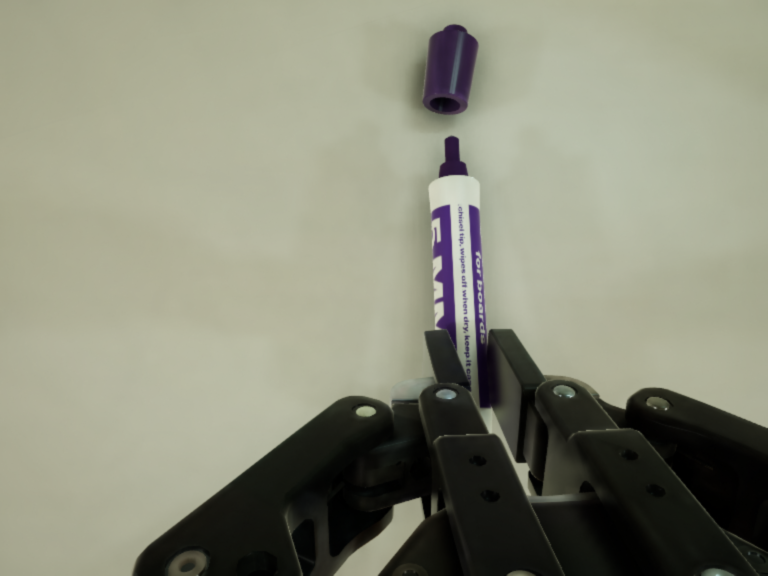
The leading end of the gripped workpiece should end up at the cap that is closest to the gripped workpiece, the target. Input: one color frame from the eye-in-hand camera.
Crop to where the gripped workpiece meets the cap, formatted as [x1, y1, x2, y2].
[350, 60, 520, 230]
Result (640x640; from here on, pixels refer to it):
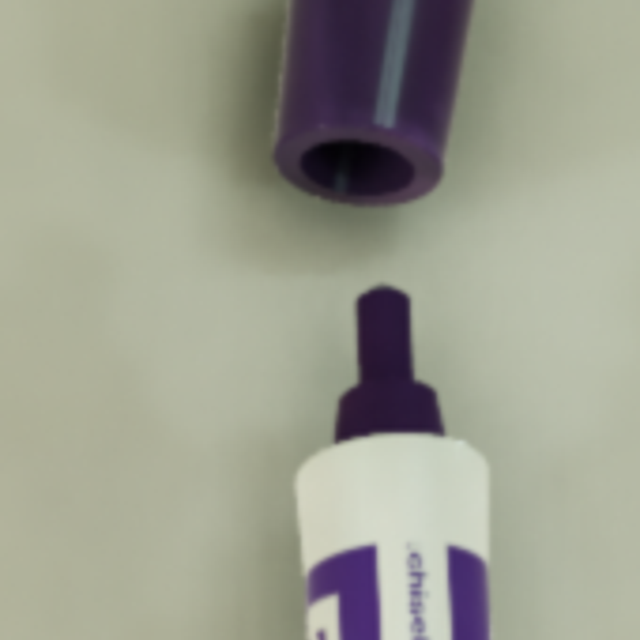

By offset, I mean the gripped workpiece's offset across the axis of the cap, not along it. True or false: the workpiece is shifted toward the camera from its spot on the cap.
True

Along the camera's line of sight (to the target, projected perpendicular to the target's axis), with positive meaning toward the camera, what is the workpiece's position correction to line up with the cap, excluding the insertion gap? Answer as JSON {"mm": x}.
{"mm": -8}

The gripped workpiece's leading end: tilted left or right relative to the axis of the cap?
left

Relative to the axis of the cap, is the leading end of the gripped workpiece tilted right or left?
left

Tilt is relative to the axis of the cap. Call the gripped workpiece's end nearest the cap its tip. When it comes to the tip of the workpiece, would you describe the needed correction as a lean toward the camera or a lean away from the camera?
Toward

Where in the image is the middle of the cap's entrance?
[357, 168]

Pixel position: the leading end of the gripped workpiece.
[381, 282]

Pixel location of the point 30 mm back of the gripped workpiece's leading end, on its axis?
[396, 587]

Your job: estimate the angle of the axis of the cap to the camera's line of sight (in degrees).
64°

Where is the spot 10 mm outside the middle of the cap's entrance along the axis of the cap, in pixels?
[342, 266]

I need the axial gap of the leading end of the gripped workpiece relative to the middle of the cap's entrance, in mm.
15 mm

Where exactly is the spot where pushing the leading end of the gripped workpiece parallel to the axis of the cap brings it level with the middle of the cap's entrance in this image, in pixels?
[402, 135]

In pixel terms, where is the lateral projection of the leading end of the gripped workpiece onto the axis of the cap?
[336, 310]
